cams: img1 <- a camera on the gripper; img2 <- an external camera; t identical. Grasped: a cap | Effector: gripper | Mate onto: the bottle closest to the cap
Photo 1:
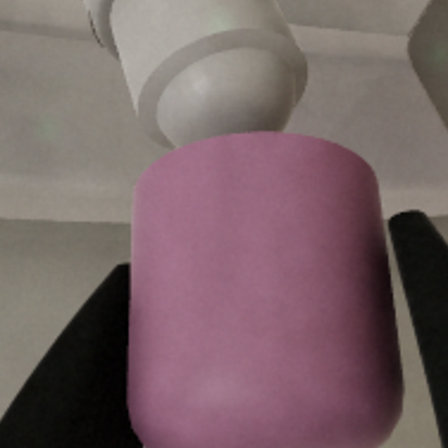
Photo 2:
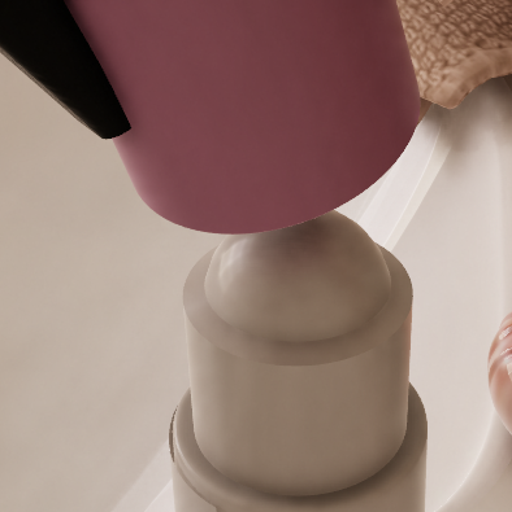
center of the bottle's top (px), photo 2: (297, 220)
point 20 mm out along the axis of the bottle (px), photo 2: (294, 81)
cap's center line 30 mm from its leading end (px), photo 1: (265, 386)
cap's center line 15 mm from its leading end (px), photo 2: (238, 29)
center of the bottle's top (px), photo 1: (244, 144)
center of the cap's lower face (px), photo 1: (256, 198)

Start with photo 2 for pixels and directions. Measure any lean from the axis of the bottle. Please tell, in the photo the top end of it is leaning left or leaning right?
left

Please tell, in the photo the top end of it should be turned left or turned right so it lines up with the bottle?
right

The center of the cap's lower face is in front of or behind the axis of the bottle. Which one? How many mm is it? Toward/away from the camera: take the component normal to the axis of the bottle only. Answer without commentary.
behind, 2.0 mm

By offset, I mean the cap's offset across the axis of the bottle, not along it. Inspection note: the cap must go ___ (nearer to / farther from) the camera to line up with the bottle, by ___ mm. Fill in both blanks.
Nearer to, 2.0 mm
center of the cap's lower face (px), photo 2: (273, 127)
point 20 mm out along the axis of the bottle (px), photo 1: (286, 242)
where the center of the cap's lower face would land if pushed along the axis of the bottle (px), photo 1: (231, 138)
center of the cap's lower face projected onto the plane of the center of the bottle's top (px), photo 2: (276, 212)

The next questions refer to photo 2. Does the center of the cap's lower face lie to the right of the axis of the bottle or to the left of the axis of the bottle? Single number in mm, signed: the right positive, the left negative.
-2.7

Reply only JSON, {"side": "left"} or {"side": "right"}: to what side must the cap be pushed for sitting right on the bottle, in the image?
{"side": "right"}
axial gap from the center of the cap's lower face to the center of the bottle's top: 12.5 mm

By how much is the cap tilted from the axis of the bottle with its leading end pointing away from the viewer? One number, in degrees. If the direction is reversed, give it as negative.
8.4
